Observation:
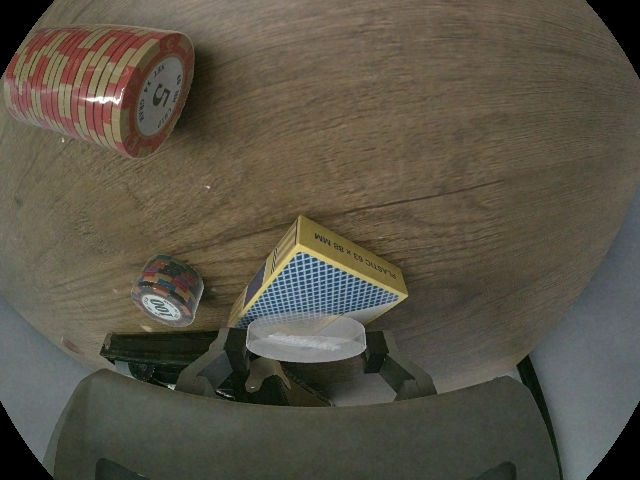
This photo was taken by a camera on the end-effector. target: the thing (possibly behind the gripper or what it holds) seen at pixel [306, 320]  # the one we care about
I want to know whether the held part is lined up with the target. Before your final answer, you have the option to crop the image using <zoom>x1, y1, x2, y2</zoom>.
<zoom>160, 180, 440, 460</zoom>
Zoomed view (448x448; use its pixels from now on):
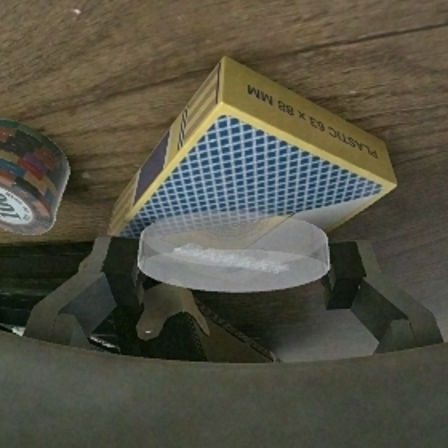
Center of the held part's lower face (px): (233, 245)
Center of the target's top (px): (235, 224)
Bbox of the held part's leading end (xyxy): [141, 210, 327, 267]
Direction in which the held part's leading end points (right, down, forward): [-0.01, -0.78, 0.63]
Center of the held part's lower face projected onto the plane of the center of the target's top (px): (234, 223)
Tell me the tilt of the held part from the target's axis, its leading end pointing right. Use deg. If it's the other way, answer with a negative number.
0
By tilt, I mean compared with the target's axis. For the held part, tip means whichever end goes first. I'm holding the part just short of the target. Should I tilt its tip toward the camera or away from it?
Away from the camera.
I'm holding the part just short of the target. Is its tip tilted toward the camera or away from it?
Toward the camera.
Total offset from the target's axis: 1 mm
